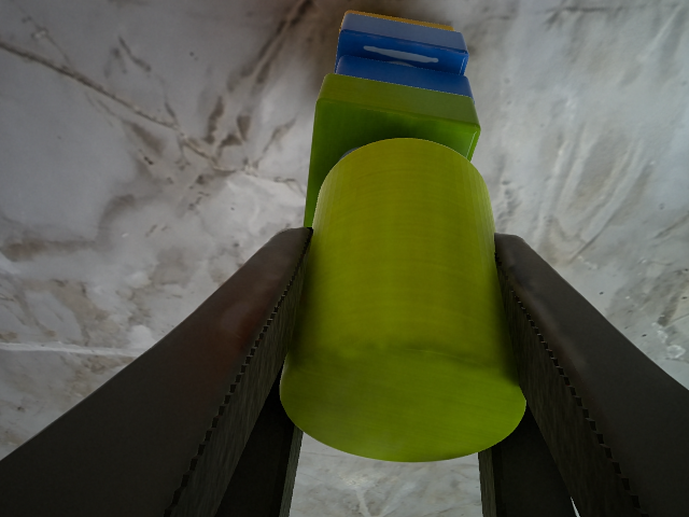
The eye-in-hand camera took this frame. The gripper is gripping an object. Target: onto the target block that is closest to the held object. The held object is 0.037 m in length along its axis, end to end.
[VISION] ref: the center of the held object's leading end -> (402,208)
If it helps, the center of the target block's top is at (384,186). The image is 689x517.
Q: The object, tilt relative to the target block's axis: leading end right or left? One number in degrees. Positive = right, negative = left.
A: 0

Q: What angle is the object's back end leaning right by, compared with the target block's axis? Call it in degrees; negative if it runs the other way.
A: 0

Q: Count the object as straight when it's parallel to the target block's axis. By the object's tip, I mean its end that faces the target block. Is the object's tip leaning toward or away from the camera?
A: It's leaning toward the camera.

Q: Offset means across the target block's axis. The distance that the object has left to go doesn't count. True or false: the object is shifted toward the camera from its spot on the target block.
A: True

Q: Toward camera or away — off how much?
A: 1.7 mm toward the camera.
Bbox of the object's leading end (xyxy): [318, 134, 489, 267]
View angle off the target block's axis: 32°
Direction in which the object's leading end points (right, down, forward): [0.09, -0.71, 0.70]

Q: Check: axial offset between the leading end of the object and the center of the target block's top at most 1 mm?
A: No
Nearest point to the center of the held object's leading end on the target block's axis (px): (382,216)
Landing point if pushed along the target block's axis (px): (402,178)
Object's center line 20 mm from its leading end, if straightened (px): (401,290)
